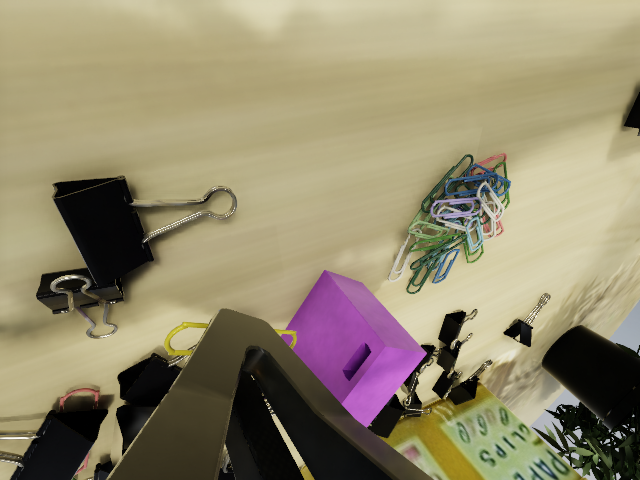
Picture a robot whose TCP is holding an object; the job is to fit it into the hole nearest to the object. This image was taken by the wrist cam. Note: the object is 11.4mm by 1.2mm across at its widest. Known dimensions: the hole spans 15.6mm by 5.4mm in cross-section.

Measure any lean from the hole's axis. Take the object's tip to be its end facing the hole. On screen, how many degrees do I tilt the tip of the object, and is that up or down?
4°, down
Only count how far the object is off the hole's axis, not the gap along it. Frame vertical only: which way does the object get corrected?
Toward the bottom
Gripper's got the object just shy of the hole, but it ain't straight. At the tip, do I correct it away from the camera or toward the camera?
Toward
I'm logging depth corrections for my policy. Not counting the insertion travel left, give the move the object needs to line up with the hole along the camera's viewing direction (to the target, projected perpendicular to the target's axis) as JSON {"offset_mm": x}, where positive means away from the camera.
{"offset_mm": -2.4}
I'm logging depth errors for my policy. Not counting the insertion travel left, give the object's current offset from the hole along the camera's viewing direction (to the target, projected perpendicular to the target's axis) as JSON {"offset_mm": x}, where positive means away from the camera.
{"offset_mm": 2.4}
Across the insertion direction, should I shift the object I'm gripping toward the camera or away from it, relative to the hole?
I should shift it toward the camera.
